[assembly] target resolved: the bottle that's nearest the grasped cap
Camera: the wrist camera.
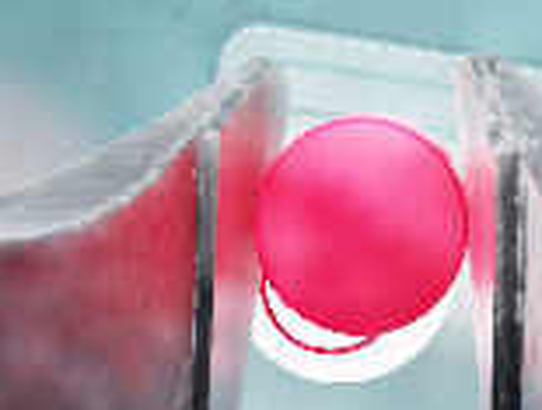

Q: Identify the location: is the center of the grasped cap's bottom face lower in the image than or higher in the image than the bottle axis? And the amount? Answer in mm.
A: higher, 12.4 mm
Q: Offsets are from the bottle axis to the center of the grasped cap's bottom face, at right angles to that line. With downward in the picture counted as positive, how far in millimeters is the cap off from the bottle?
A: -12.4 mm
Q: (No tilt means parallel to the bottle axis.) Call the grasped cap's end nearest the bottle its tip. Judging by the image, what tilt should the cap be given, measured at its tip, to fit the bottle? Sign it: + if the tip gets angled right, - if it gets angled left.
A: -5°
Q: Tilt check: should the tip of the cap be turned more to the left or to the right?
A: left
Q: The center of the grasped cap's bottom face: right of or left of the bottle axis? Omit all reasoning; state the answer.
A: right
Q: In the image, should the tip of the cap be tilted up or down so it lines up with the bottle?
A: down
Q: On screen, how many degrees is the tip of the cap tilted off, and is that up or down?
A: 8°, up
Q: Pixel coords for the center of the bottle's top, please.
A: [331, 280]
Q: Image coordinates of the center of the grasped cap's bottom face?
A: [368, 213]
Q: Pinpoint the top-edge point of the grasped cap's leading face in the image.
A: [368, 111]
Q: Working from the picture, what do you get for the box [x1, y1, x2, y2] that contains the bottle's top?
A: [266, 214, 395, 347]
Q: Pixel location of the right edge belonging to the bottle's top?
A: [395, 280]
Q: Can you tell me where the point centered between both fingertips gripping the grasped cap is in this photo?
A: [368, 37]
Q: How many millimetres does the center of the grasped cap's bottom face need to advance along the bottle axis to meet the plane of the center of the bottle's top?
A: Can't tell exactly when looking along the axis: probably 25 to 44 mm. A look from the side would settle it.
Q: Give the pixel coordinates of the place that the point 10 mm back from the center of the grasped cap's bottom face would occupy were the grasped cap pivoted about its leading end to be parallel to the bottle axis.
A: [367, 213]
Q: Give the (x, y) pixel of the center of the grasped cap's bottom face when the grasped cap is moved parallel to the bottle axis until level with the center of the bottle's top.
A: [368, 214]
